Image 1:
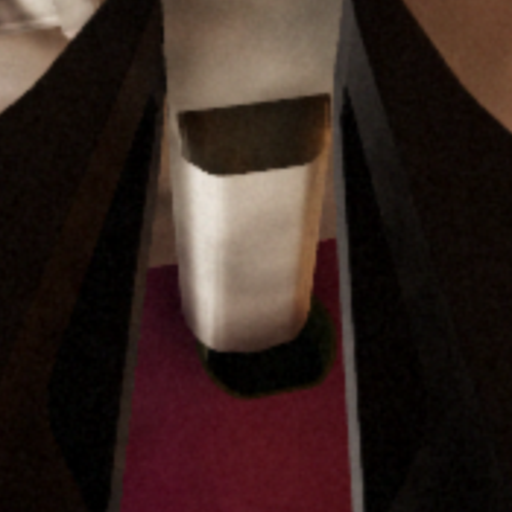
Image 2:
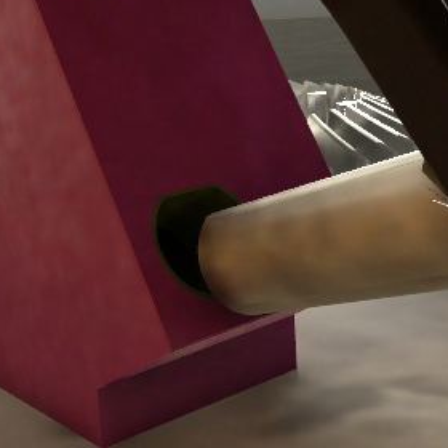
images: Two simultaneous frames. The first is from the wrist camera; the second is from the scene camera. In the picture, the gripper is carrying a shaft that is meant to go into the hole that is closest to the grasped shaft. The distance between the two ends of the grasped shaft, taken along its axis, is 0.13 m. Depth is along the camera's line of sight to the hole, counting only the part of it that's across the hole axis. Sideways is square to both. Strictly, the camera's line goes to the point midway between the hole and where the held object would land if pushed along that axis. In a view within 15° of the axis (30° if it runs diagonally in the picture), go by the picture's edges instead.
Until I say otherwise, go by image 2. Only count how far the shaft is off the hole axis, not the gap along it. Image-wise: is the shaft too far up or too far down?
Too far down
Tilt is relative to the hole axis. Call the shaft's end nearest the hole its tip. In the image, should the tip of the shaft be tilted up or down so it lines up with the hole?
down
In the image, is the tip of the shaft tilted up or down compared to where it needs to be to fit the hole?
up
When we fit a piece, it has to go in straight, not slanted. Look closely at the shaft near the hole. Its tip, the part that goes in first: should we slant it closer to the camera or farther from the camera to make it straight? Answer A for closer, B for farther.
A
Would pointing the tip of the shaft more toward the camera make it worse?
No
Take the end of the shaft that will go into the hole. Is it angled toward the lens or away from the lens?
Away from the lens
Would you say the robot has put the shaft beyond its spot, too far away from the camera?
Yes
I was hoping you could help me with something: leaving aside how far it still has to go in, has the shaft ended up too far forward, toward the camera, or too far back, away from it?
back
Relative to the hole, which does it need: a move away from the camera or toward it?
toward
